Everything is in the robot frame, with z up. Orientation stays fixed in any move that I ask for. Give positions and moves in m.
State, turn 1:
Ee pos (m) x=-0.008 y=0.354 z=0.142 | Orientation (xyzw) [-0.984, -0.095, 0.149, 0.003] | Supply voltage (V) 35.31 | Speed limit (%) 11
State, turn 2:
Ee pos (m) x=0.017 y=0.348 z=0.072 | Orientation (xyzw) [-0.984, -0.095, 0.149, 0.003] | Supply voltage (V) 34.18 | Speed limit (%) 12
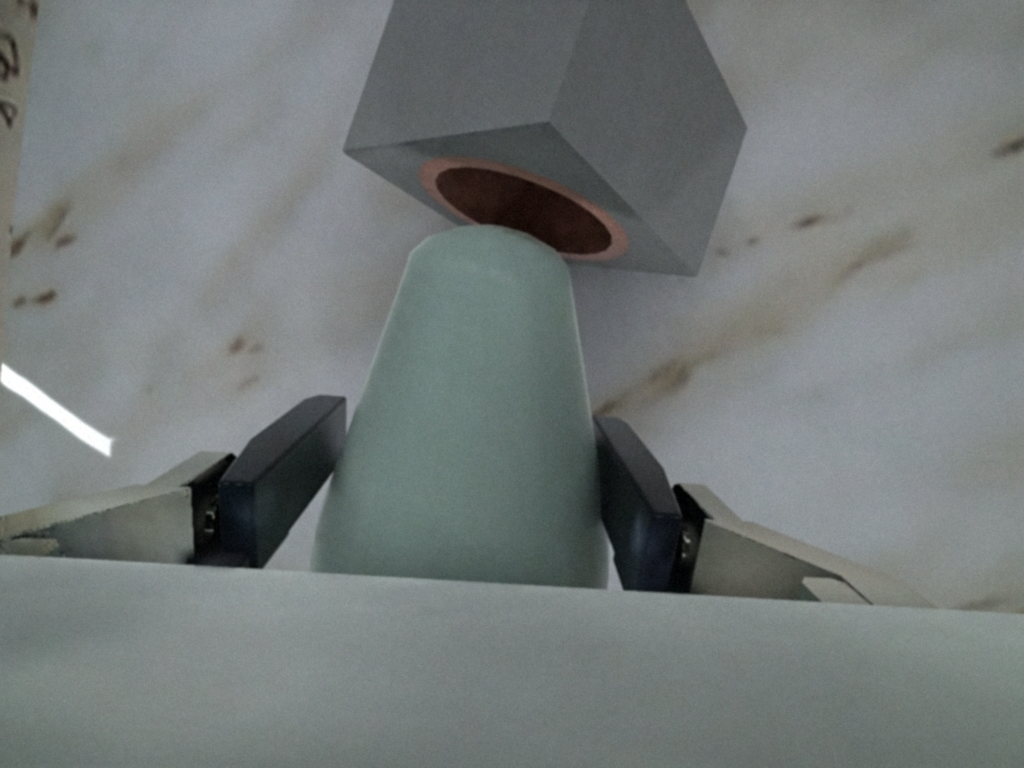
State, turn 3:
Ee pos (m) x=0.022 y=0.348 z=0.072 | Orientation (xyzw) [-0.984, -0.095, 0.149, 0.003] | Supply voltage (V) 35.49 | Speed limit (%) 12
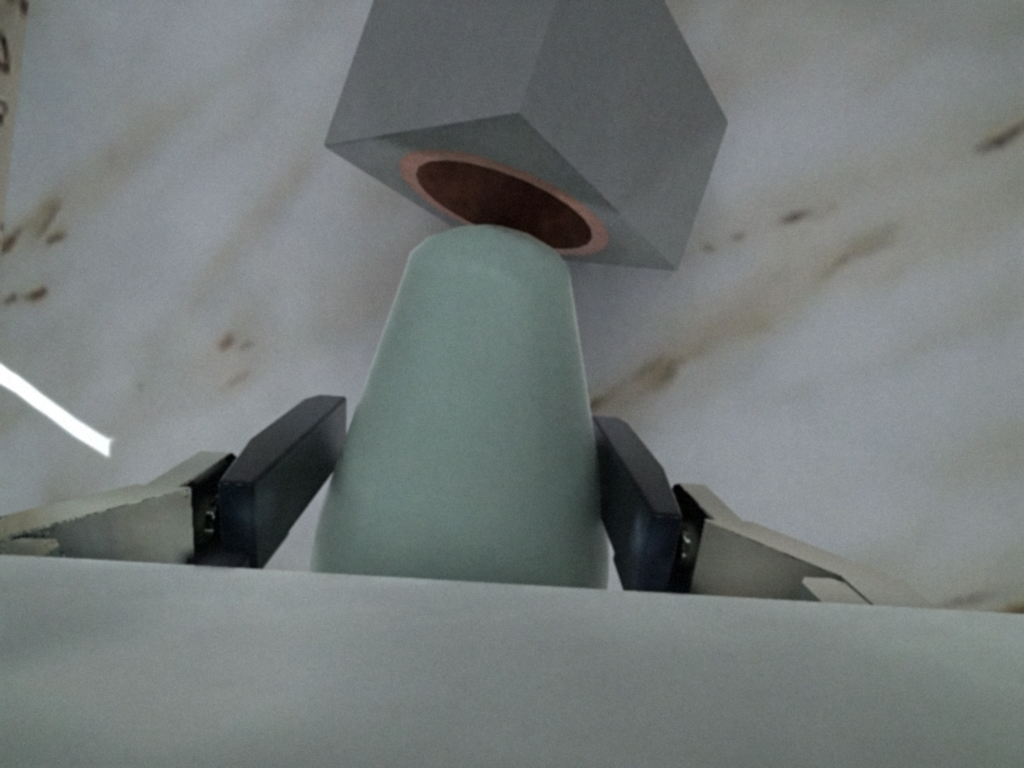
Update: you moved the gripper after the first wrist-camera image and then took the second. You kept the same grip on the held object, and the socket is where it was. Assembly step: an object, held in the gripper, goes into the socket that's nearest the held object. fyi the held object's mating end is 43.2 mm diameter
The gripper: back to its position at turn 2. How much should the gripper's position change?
x=-0.005 y=0.000 z=0.000
